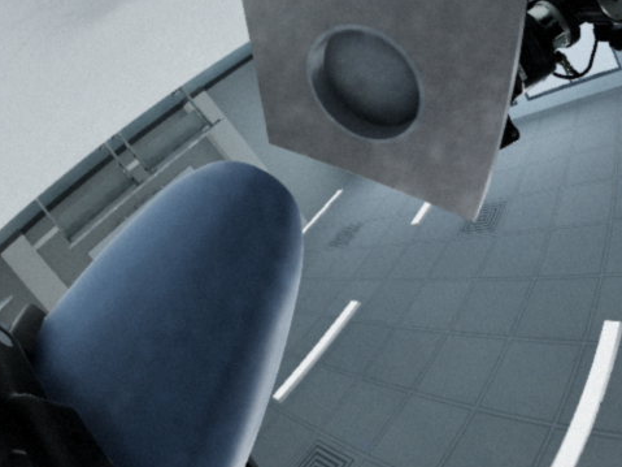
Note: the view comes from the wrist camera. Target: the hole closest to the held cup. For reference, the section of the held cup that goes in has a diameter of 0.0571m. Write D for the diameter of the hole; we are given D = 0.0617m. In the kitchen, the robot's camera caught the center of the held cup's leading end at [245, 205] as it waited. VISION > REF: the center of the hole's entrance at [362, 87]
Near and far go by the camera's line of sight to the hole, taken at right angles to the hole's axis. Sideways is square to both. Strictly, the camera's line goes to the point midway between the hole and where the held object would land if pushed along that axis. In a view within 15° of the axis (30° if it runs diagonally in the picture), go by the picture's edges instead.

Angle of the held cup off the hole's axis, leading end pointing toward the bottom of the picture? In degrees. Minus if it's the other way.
-13
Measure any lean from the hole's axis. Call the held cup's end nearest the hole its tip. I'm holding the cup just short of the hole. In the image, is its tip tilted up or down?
Up
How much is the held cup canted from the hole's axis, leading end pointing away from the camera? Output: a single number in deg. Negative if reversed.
12
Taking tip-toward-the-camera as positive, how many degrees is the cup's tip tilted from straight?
-12 degrees
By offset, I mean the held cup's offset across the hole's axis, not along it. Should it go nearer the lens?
Yes
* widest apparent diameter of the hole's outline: 123 px
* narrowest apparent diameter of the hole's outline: 93 px
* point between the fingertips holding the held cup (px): [119, 389]
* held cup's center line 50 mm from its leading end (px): [190, 306]
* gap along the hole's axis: 86 mm
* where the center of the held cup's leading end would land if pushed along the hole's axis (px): [349, 104]
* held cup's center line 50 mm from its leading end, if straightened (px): [157, 291]
